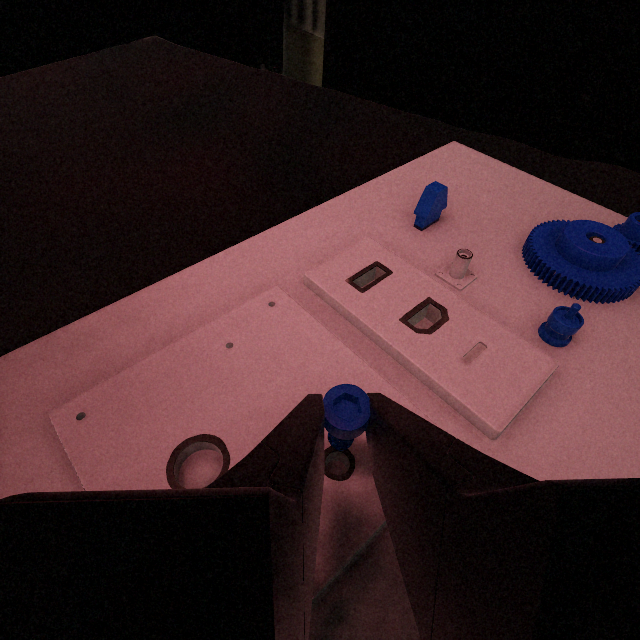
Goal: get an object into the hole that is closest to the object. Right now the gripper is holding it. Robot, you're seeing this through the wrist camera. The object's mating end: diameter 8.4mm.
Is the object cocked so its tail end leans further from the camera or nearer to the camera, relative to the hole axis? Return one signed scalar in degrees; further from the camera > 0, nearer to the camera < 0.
-8
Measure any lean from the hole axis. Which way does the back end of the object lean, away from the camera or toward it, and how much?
Toward the camera, 8 degrees.
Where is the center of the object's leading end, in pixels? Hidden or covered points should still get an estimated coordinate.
(340, 437)
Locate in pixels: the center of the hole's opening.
(337, 462)
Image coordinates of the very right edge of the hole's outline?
(349, 465)
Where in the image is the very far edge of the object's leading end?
(342, 424)
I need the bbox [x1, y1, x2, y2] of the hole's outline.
[325, 450, 350, 475]
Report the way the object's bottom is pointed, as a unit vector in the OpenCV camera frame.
[-0.02, 0.54, 0.84]
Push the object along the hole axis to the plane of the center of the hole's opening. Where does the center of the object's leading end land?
(336, 460)
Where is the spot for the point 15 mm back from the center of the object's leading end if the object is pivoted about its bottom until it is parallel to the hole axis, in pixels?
(344, 415)
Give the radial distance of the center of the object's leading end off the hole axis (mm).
1
